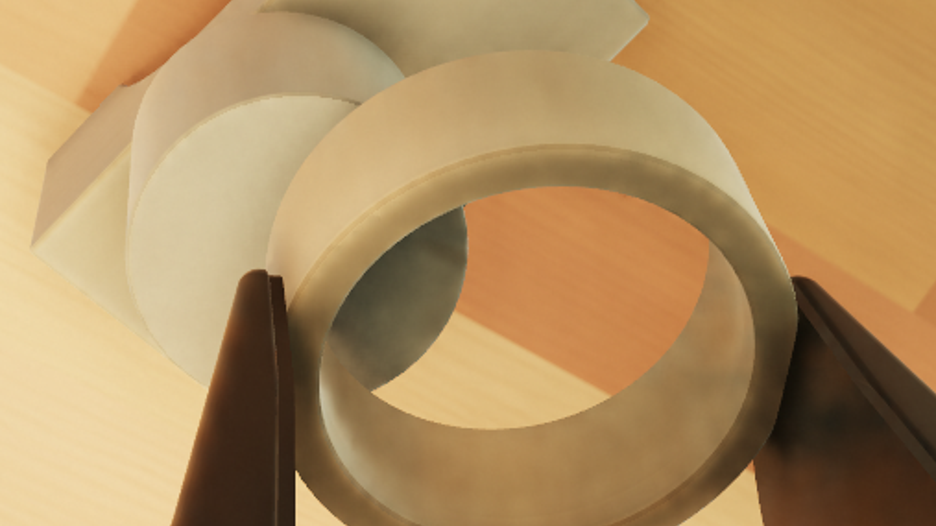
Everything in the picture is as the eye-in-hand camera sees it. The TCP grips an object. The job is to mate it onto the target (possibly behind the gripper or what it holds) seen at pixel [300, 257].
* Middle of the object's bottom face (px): (512, 269)
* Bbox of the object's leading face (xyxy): [266, 48, 750, 460]
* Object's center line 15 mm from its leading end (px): (540, 377)
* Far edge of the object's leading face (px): (565, 449)
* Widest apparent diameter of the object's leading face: 490 px
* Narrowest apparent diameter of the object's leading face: 404 px
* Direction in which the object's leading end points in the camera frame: [-0.15, -0.55, 0.82]
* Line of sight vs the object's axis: 34 degrees
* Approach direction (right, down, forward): [-0.18, -0.38, 0.91]
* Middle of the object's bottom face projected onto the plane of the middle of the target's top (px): (498, 239)
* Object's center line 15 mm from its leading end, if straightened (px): (547, 344)

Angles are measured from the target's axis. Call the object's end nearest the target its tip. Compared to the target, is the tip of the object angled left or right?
Right.

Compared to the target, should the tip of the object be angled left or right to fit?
Left.

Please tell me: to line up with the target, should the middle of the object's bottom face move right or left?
Left

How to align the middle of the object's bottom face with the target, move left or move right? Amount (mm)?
Left, 16.4 mm

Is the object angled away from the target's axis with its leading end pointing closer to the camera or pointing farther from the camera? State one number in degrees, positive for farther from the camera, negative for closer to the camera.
-10

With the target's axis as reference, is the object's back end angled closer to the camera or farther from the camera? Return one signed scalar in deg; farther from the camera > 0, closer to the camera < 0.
10
